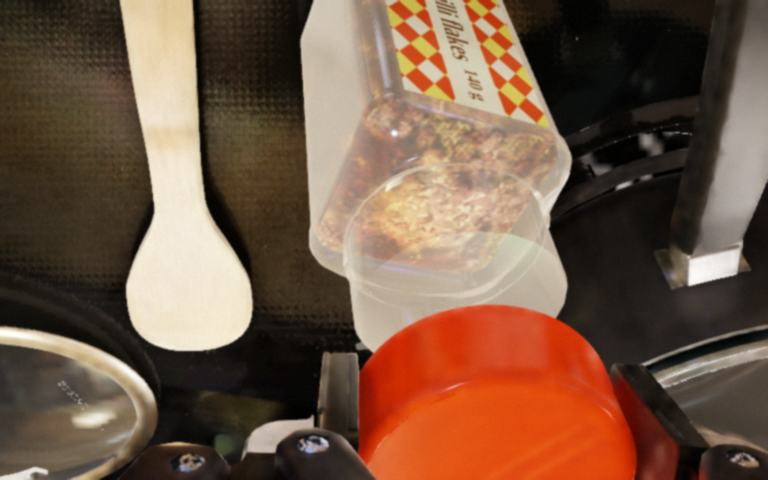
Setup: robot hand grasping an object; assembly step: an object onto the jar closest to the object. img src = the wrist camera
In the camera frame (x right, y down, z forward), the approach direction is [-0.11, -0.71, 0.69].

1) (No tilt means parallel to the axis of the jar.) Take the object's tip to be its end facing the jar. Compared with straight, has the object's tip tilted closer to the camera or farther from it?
Farther from the camera.

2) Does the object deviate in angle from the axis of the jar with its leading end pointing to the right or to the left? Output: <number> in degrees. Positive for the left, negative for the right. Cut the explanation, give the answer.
-1

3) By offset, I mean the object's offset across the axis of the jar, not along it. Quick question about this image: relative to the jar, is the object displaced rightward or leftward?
It's displaced leftward.

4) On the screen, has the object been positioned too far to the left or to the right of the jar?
It has been positioned too far to the left.

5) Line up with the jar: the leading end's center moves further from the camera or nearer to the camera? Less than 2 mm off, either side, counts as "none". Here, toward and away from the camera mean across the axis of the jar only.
nearer

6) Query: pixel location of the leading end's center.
[479, 414]

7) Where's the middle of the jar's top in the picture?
[460, 308]

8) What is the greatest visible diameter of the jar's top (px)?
216 px

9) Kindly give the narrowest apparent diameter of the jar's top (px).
133 px

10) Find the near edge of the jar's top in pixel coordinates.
[444, 235]

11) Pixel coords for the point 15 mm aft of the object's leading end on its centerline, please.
[489, 463]

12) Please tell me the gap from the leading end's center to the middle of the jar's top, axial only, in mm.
25.3 mm

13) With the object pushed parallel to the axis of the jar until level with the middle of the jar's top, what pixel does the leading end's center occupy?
[458, 322]
